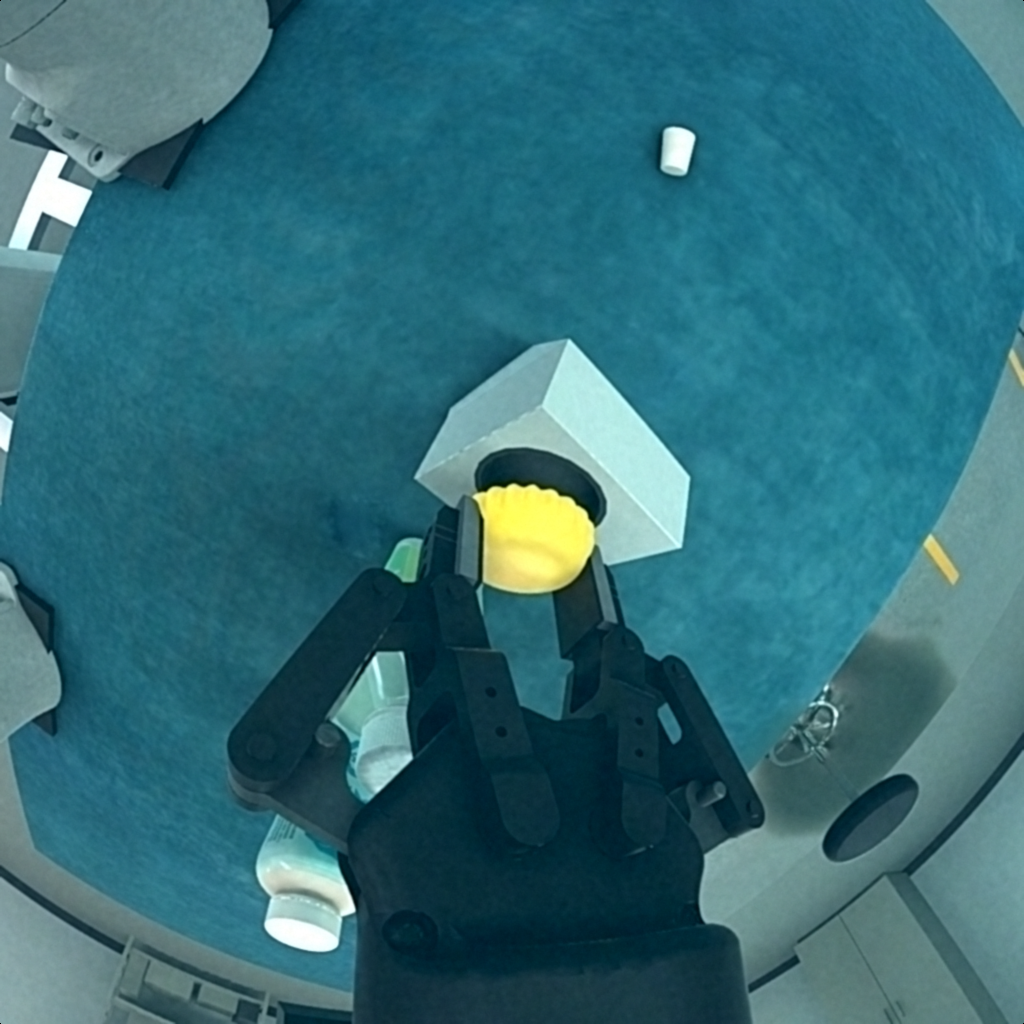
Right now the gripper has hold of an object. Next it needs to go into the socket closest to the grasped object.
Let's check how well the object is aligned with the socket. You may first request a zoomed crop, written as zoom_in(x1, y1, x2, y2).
zoom_in(410, 330, 720, 640)
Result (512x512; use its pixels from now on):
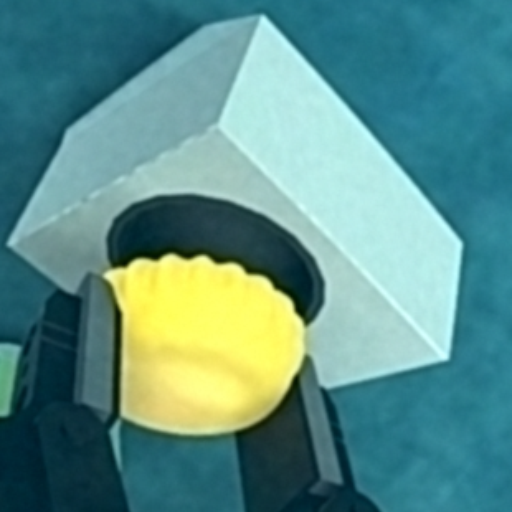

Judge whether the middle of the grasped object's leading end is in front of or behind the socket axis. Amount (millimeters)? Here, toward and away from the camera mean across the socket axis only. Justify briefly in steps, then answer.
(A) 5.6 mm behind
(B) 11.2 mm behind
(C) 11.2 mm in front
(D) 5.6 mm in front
Leading end at (191, 318), socket at (213, 274)
Gap along the axis ≈ 20.4 mm
Pushed straight in, it lands at (217, 244)
Its miss has a component of 29.9 px toward the viewer
Scale that way ≈ 2.67 px/mm
Offset = 29.9 / 2.67 = 11.2 mm
So: C

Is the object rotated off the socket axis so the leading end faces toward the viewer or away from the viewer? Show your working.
Leading end at (191, 318)
20 mm back along its center line: (181, 402)
If it were straight, that would be at (162, 399)
The difference has a component of 1.8 px toward the viewer
At about 2.33 px/mm, that's 1.8 / 2.33 = 0.8 mm
Its rear end leans asin(0.8 / 20) = 2° that way, so its leading end points away from the viewer
So: Away

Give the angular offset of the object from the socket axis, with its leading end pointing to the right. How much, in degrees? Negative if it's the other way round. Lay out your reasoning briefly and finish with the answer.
Leading end at (191, 318)
20 mm back along its center line: (181, 402)
If it were straight, that would be at (162, 399)
The difference has a component of 19.0 px to the right
At about 5.16 px/mm, that's 19.0 / 5.16 = 3.7 mm
Its rear end leans asin(3.7 / 20) = 11° that way, so its leading end points to the left
So: -11

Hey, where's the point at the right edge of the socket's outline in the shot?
(310, 309)

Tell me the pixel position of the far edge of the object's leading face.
(173, 370)

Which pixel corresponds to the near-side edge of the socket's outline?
(236, 211)

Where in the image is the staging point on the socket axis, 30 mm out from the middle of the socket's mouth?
(175, 382)

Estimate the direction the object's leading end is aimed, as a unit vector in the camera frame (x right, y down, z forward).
[0.11, -0.81, 0.58]

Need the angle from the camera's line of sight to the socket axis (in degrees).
54

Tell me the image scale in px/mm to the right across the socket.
4.3

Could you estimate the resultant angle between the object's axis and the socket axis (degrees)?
11
